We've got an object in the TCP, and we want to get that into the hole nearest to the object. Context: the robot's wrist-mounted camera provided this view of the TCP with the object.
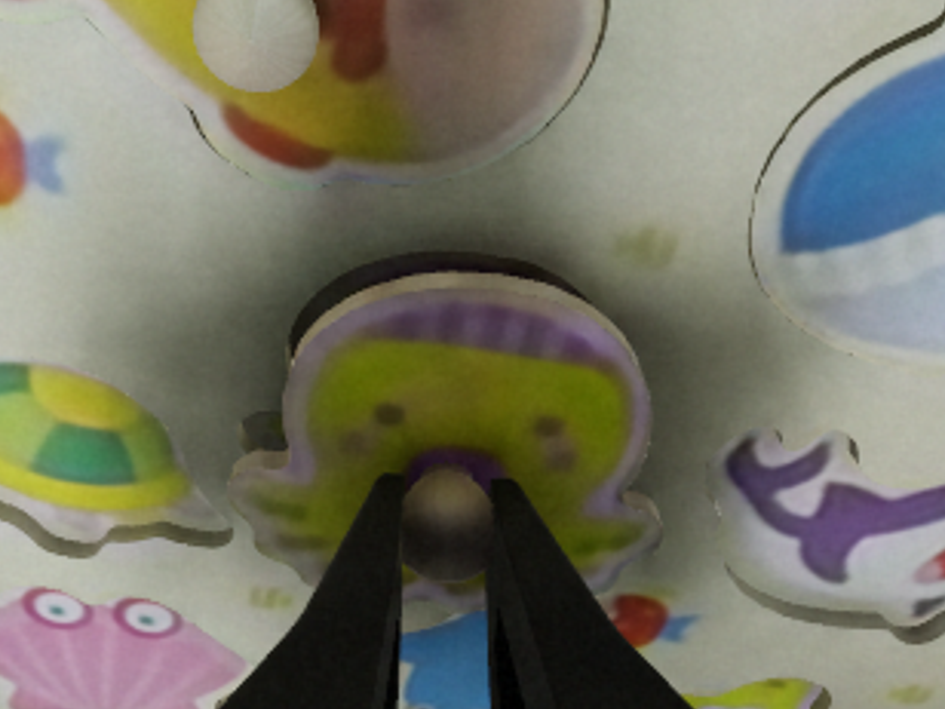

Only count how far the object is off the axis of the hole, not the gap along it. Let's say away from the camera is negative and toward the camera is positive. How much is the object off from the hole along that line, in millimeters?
+4.9 mm
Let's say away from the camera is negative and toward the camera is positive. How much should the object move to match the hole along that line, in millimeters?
-4.9 mm
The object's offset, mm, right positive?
1.2 mm
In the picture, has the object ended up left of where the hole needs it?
No
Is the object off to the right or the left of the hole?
It's off to the right.
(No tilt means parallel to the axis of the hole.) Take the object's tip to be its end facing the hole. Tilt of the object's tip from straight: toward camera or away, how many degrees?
Away, 3°
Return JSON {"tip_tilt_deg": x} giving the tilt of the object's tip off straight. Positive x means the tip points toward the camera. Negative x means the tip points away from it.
{"tip_tilt_deg": -3}
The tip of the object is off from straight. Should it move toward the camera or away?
toward
